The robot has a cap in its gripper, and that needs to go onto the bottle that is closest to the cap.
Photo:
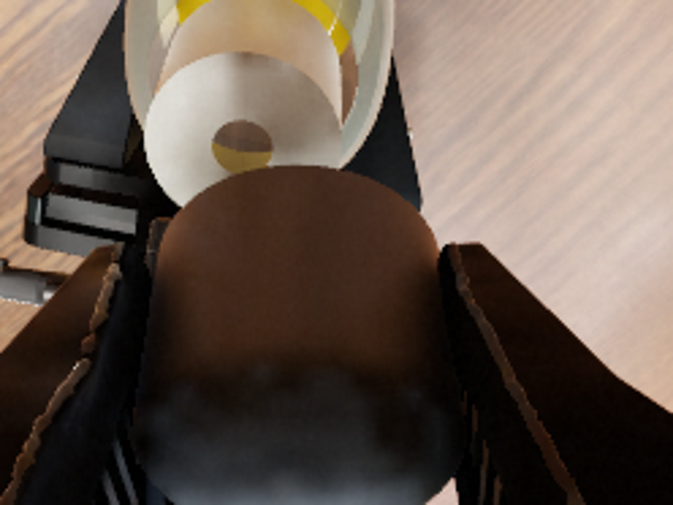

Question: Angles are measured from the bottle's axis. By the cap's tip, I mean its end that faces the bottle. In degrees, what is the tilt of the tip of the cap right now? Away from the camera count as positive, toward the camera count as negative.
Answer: -8.5°
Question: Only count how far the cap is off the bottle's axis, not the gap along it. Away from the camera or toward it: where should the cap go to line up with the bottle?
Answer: Toward it
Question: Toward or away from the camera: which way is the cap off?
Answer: Away from the camera
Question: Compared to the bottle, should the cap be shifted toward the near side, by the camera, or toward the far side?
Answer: Toward the near side, 5 mm.
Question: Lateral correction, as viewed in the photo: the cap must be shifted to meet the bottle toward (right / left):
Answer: Left
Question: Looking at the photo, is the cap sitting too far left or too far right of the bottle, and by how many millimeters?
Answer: Too far right, 8 mm
